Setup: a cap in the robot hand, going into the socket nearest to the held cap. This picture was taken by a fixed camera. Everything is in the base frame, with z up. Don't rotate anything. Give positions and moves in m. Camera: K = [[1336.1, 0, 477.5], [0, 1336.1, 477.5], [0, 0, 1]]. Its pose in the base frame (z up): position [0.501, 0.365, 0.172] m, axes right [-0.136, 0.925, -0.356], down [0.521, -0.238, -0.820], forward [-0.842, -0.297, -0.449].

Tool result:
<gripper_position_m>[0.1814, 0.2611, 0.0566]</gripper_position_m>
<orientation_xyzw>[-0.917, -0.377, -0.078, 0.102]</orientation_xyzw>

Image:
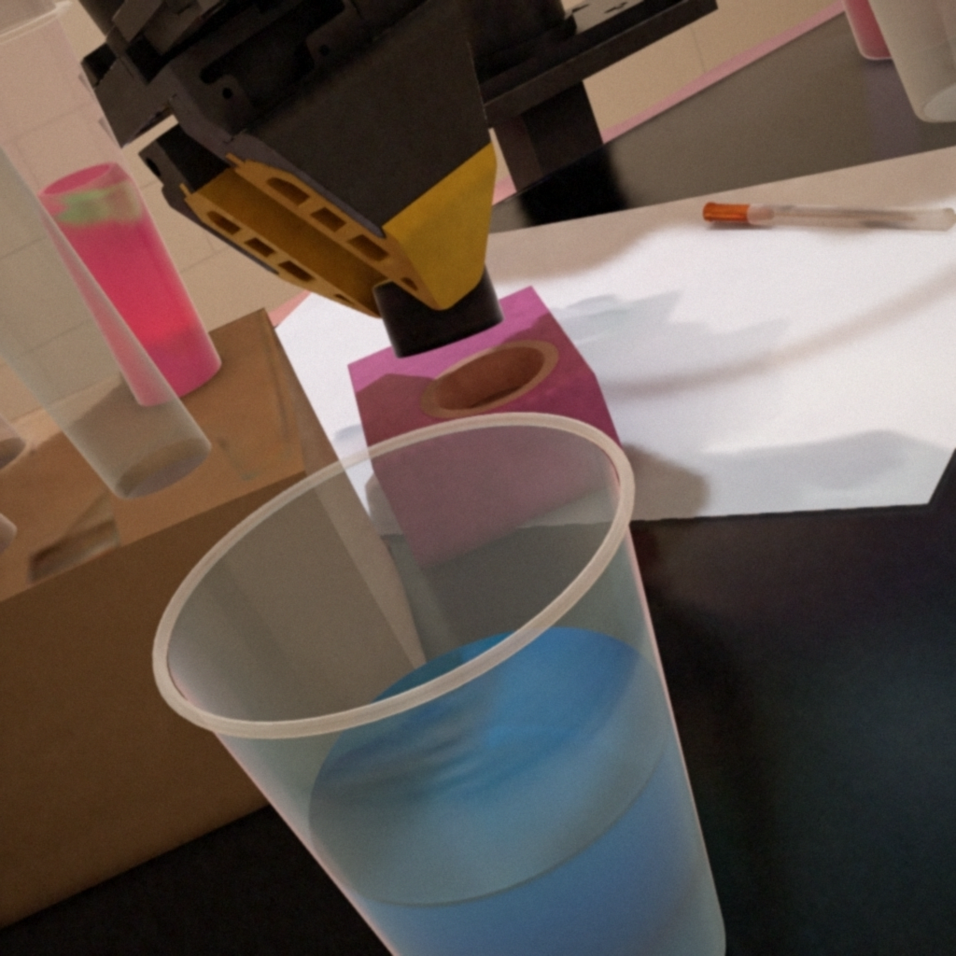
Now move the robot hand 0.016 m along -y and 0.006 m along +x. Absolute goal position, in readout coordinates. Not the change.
[0.1874, 0.2451, 0.0566]
